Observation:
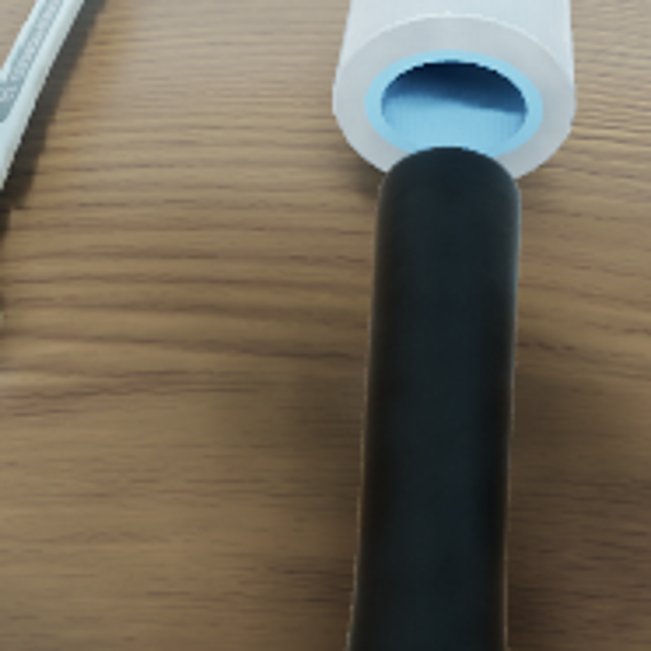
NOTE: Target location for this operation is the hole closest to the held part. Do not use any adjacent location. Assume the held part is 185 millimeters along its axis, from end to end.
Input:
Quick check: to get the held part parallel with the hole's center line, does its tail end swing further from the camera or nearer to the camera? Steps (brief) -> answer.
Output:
If it were straight, the held part would be seen about 42° from end-on
It's seen about 37° from end-on
Its tail end leans 42 - 37 = 5° nearer to the camera, so its leading end points further from the camera
=> Further
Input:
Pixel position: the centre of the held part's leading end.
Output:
(450, 181)
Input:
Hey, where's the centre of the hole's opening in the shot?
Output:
(453, 108)
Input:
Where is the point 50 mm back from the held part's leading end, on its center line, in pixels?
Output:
(435, 448)
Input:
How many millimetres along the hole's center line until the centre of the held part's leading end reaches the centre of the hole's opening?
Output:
16.1 mm
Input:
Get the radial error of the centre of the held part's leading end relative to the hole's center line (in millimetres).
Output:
1.1 mm
